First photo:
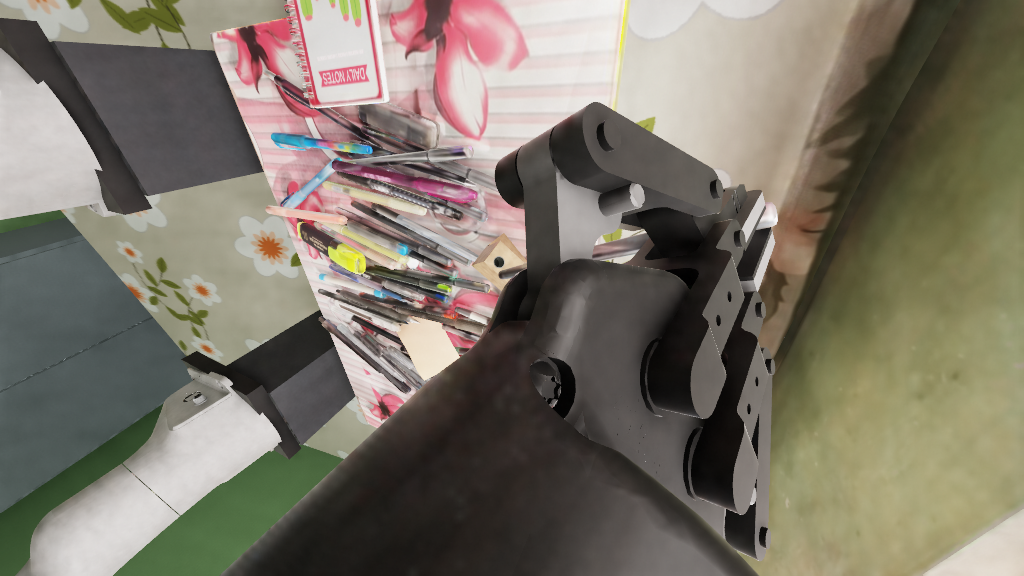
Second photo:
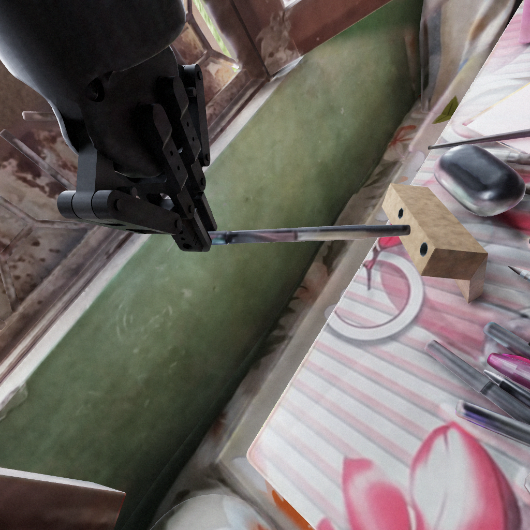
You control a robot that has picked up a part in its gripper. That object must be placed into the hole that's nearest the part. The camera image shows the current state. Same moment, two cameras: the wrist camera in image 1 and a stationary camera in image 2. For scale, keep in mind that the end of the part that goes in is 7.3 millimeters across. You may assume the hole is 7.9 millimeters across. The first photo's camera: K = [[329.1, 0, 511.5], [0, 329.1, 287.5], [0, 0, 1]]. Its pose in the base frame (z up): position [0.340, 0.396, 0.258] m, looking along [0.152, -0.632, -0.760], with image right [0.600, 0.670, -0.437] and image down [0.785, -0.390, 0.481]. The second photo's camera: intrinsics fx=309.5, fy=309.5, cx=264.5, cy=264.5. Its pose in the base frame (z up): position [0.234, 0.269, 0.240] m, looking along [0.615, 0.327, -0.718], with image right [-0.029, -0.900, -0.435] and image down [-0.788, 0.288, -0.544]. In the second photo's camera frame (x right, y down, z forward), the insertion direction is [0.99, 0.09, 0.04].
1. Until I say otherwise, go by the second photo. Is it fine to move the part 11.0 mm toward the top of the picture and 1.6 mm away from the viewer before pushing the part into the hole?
Not yet. That move goes the wrong way. Tilt the part's rear end 8° toward the top of the picture and 19° toward the viewer, pivoting on its leading end. Shift the part 11.0 mm toward the bottom of the picture and 1.6 mm away from the viewer. Then push it straight in.
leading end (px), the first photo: x=500, y=275
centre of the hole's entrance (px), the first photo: x=499, y=262
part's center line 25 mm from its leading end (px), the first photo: x=525, y=269
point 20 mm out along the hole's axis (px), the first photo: x=509, y=259
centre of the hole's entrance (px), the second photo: x=423, y=249
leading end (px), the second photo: x=410, y=229
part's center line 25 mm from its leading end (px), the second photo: x=366, y=231
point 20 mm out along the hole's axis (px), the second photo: x=392, y=246
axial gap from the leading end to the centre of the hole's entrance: 11.1 mm
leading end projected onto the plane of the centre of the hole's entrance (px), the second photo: x=428, y=231
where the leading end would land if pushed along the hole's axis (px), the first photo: x=495, y=276
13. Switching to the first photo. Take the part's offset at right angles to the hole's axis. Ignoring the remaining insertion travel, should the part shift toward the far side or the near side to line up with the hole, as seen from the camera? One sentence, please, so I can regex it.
It should shift toward the far side.
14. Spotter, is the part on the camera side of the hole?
Yes
